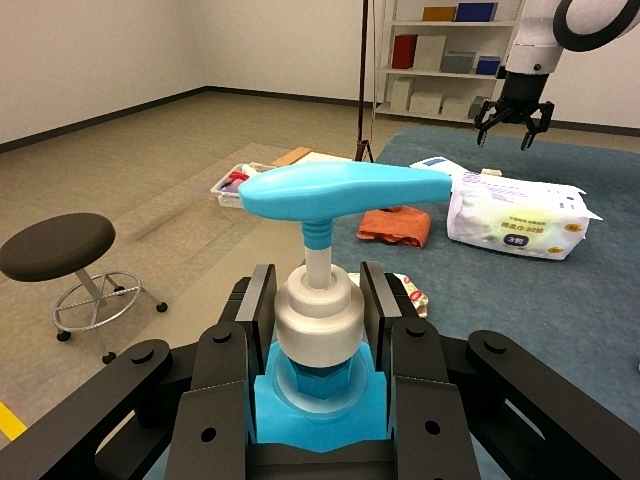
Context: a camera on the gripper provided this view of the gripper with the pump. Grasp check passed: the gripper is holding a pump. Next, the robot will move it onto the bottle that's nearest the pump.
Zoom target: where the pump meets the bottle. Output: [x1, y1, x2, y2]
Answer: [120, 60, 490, 430]
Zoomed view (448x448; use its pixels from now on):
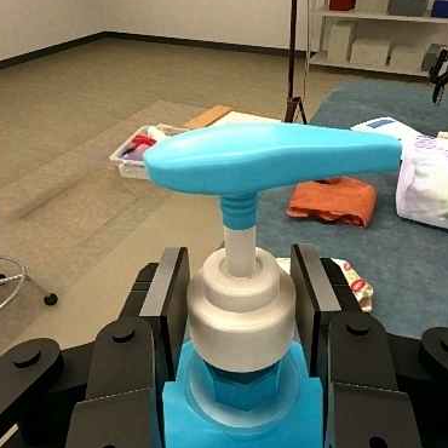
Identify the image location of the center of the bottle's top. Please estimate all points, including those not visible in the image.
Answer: (241, 347)
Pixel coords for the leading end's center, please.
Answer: (242, 327)
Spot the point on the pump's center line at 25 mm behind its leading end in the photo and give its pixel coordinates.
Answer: (240, 270)
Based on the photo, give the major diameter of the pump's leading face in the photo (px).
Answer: 103
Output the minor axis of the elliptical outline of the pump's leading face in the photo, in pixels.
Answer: 80
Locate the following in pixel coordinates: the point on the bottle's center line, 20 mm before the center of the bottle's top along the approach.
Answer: (241, 312)
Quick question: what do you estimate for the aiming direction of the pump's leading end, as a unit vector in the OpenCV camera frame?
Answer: [0.02, 0.86, 0.51]
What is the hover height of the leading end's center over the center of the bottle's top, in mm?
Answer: 9.0
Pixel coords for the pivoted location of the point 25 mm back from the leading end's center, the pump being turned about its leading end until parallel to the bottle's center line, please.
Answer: (240, 277)
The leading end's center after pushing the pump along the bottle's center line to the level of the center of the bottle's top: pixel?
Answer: (242, 342)
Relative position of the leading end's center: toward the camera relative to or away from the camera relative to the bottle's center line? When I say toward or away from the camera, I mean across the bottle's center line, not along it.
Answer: Away
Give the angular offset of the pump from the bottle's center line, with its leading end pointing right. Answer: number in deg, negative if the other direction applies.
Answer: 0
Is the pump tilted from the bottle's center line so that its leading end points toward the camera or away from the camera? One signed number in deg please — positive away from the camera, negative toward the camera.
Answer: -7
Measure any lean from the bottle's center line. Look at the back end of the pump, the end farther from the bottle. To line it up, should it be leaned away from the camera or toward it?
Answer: Toward it
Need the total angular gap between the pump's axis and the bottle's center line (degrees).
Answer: 7
